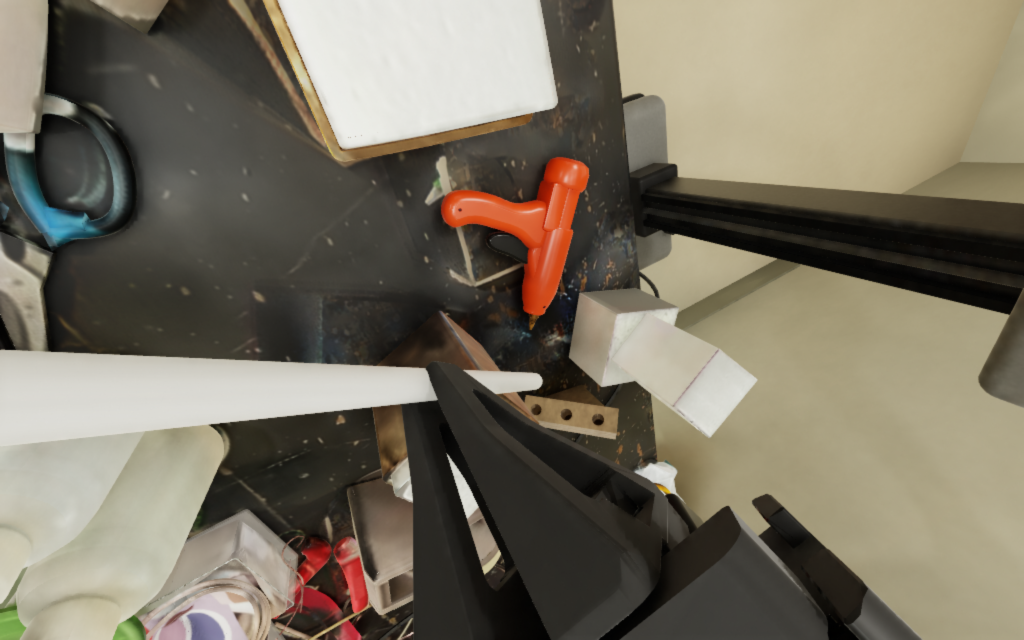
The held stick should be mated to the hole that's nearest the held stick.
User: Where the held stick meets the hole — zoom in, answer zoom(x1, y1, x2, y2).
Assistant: zoom(490, 320, 600, 430)
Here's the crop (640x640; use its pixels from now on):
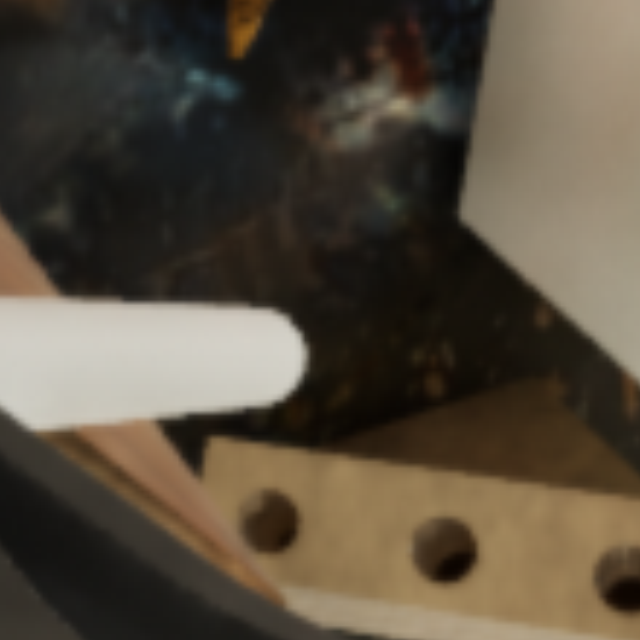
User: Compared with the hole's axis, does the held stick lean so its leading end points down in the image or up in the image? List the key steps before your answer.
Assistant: Leading end at (260, 356)
50 mm back along its center line: (93, 361)
If it were straight, that would be at (157, 222)
The difference has a component of 129.8 px down in the image
At about 11.32 px/mm, that's 129.8 / 11.32 = 11.5 mm
Its tail end leans asin(11.5 / 50) = 13° that way, so its leading end points up in the image
Answer: Up
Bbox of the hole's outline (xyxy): [409, 515, 477, 584]
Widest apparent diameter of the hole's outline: 69 px
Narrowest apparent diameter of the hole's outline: 66 px
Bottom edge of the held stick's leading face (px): (265, 405)
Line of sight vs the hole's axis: 10°
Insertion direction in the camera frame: [0.23, 0.38, 0.89]
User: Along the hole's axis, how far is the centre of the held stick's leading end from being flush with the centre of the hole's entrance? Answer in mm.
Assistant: Can't tell exactly from nearly end-on: probably 124 to 162 mm. A side view would settle it.
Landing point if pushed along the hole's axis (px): (409, 551)
